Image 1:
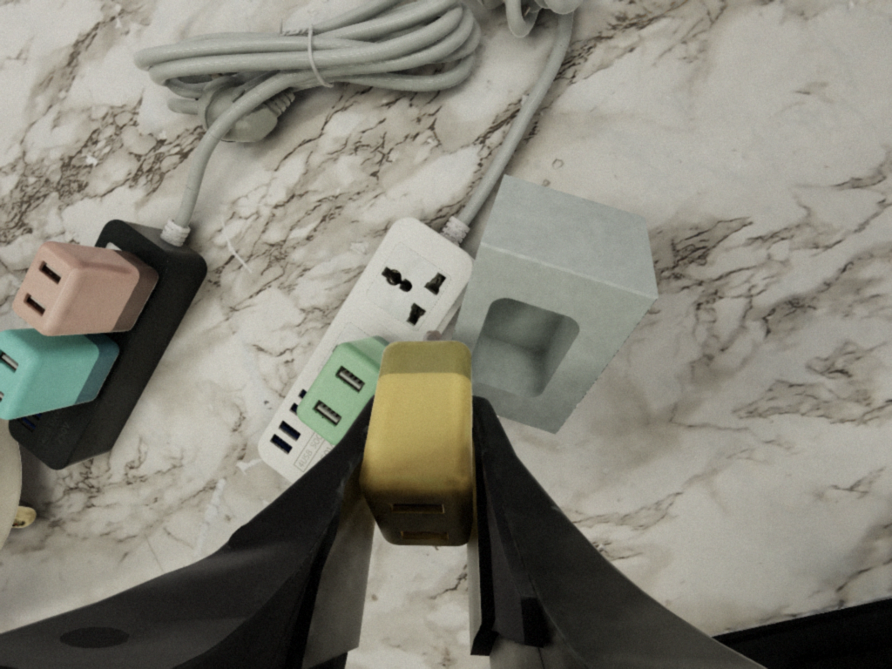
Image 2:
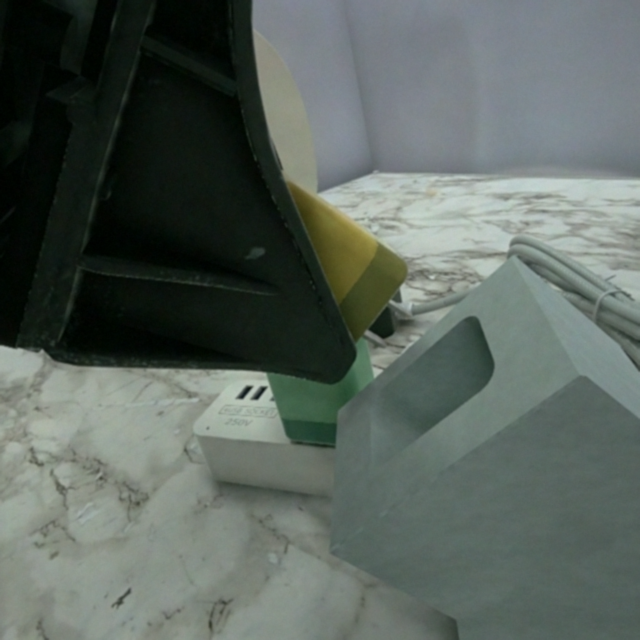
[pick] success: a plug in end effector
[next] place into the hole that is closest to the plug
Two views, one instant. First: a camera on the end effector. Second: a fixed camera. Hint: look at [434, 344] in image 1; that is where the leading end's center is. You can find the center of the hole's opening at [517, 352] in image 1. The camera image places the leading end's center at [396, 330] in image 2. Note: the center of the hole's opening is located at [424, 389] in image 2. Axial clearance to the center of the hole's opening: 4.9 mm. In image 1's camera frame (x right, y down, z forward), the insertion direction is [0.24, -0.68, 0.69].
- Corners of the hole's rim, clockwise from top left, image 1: [494, 293], [585, 322], [537, 401], [463, 377]
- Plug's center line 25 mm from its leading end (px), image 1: [430, 402]
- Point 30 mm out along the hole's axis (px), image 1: [505, 422]
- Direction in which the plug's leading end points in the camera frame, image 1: [0.04, -0.72, 0.69]
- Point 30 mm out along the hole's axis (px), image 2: [339, 331]
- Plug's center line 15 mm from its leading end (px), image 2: [362, 309]
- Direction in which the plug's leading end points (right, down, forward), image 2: [0.78, 0.43, 0.45]
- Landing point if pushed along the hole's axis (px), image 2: [407, 338]
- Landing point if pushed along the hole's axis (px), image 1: [438, 334]

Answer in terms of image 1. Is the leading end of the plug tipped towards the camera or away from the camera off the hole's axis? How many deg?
0°

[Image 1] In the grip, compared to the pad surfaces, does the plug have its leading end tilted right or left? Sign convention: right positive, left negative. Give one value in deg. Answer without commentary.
0

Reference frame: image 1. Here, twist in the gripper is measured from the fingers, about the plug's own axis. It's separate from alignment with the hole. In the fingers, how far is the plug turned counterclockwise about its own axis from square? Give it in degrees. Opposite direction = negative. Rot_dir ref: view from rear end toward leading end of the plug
6

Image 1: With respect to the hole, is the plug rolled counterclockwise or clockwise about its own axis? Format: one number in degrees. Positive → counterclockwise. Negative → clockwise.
14

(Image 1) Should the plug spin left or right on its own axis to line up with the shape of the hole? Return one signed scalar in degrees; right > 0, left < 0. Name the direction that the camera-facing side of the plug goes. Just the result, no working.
14

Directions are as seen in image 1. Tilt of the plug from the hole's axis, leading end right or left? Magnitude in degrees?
12° left

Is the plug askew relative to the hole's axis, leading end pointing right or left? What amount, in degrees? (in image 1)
12° left
